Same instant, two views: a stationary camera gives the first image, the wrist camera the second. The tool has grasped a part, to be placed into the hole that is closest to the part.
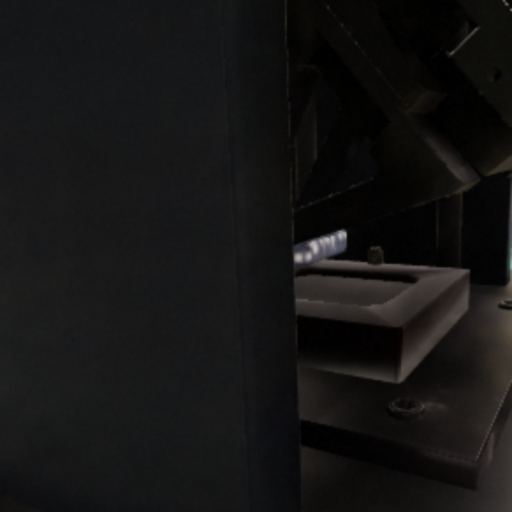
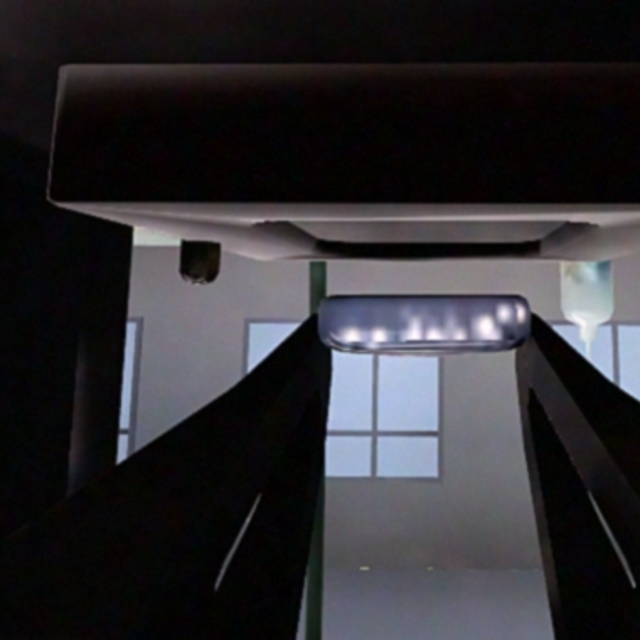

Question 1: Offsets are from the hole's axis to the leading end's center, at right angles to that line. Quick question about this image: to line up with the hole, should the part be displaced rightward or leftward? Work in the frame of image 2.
It should be displaced rightward.
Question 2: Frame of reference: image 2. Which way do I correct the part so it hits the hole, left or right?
right
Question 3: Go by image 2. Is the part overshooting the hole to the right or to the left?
left
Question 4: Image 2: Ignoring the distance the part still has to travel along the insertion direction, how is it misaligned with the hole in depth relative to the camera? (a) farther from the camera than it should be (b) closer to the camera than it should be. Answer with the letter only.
a
